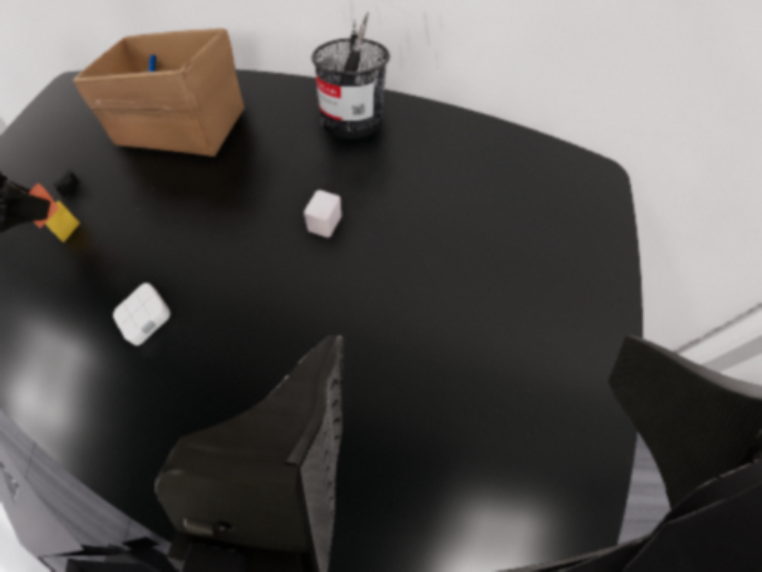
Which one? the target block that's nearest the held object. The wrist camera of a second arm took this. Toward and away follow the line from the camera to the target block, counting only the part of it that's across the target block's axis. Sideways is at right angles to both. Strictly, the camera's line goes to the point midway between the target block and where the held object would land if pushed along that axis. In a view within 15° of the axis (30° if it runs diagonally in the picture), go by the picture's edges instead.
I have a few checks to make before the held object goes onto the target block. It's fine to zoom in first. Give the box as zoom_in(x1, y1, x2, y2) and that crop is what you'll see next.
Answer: zoom_in(0, 150, 150, 300)
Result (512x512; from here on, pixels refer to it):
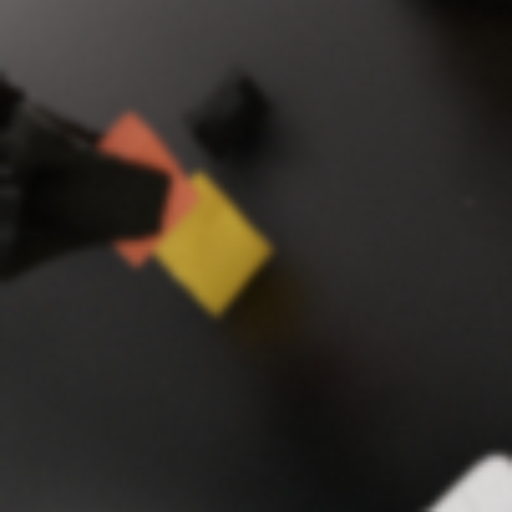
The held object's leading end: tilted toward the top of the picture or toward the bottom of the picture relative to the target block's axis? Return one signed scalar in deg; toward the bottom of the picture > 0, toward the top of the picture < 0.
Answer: 4
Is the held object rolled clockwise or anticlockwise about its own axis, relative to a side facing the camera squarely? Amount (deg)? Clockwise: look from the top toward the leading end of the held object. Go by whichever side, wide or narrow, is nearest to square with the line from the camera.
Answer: anticlockwise, 2°
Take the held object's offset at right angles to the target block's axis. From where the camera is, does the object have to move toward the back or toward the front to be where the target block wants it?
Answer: back
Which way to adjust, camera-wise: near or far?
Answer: Far.
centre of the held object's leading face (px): (156, 219)
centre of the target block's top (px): (184, 219)
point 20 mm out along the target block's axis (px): (156, 188)
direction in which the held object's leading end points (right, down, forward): [0.01, 0.53, 0.85]
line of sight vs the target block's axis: 58°
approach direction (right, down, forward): [-0.04, 0.44, 0.89]
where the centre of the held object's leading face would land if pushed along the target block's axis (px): (182, 246)
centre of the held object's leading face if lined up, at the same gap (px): (160, 192)
